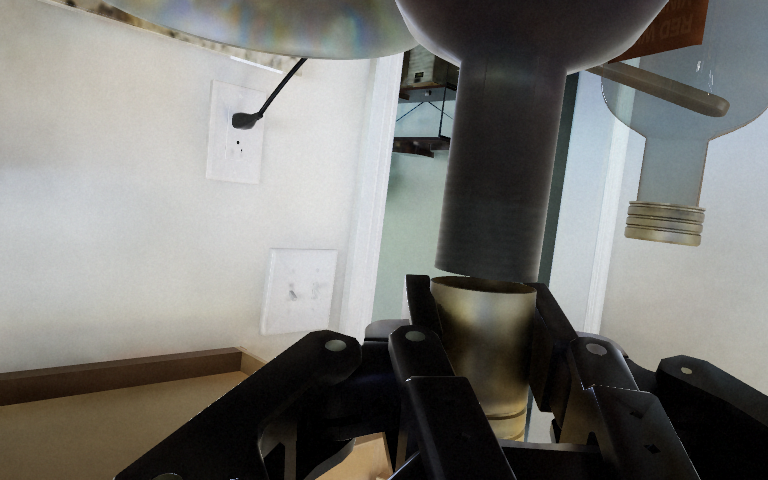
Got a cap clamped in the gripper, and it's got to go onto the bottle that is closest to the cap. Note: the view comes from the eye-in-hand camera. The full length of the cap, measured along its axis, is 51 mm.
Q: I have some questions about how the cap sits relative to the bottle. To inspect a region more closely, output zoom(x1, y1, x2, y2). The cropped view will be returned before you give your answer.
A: zoom(410, 240, 630, 460)
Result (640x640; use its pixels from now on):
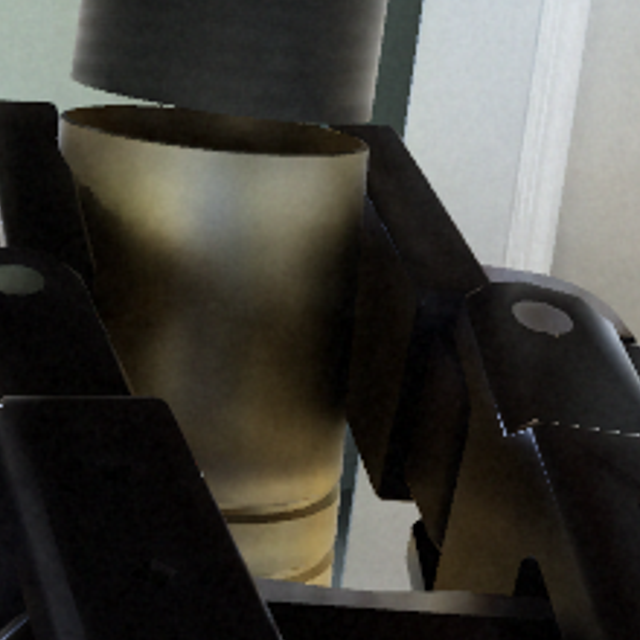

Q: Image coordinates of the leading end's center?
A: [212, 127]

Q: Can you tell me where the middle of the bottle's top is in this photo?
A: [218, 96]

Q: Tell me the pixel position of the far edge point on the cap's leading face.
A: [214, 109]

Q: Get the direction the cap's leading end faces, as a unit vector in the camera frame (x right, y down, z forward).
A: [0.08, -0.99, -0.06]

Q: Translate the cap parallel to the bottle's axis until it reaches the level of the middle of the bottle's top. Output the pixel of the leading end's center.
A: [216, 93]

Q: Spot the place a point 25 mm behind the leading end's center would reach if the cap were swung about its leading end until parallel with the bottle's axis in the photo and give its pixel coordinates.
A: [178, 374]

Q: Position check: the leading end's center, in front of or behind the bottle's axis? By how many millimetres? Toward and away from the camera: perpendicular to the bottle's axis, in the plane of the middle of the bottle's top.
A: Unclear from this view: probably between 5.0 mm in front and 7.0 mm behind. A closer look or another angle would help.

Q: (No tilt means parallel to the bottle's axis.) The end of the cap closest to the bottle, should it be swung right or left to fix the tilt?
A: It should be swung right.
